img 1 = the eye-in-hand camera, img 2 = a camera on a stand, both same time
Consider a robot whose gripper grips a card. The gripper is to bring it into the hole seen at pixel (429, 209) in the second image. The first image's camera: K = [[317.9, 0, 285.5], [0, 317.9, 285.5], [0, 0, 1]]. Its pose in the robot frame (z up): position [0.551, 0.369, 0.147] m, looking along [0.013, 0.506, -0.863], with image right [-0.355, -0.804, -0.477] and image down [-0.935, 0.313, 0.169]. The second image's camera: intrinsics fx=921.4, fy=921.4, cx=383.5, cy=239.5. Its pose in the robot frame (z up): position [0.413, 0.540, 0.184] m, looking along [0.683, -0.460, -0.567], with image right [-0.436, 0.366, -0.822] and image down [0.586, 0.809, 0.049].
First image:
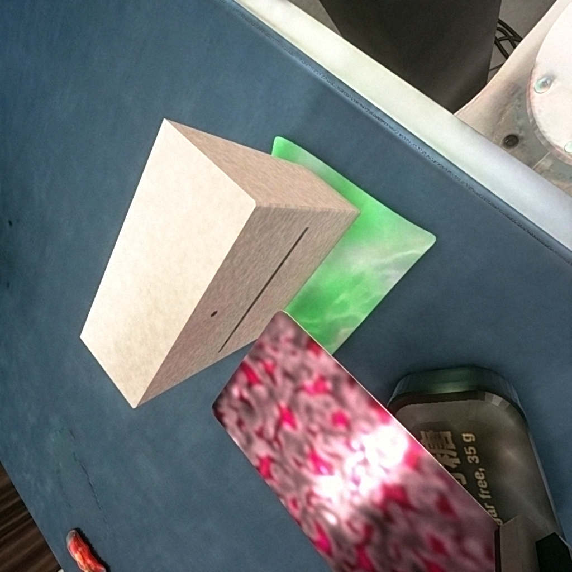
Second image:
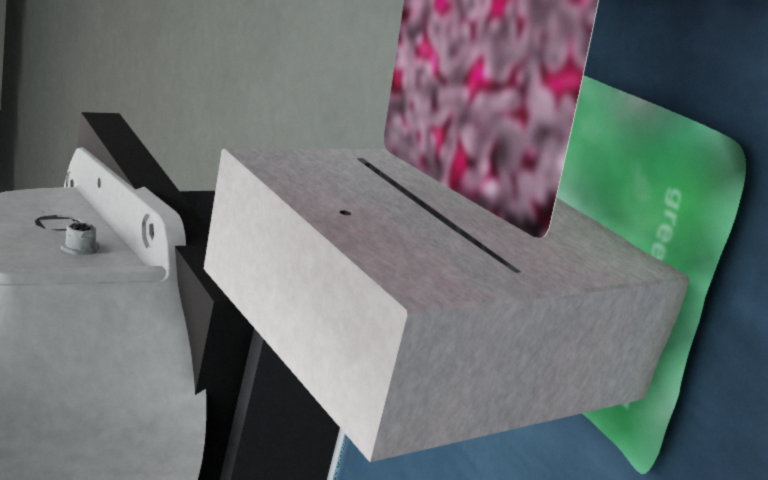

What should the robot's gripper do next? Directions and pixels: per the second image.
Swing the card's tail end 5 deg to the right, pivoting on its leading end. Move the card 4.4 mm to the left and 20.0 mm away from the viewer. Then guide it straight in.
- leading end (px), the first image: [240, 363]
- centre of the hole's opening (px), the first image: [257, 297]
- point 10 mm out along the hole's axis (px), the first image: [275, 316]
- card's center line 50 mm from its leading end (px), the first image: [344, 484]
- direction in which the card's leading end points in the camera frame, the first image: [-0.68, -0.65, 0.34]
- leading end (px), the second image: [454, 190]
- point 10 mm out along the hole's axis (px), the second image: [439, 169]
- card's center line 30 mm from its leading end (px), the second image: [477, 48]
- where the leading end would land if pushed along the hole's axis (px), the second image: [440, 245]
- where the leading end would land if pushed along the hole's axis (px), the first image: [217, 337]
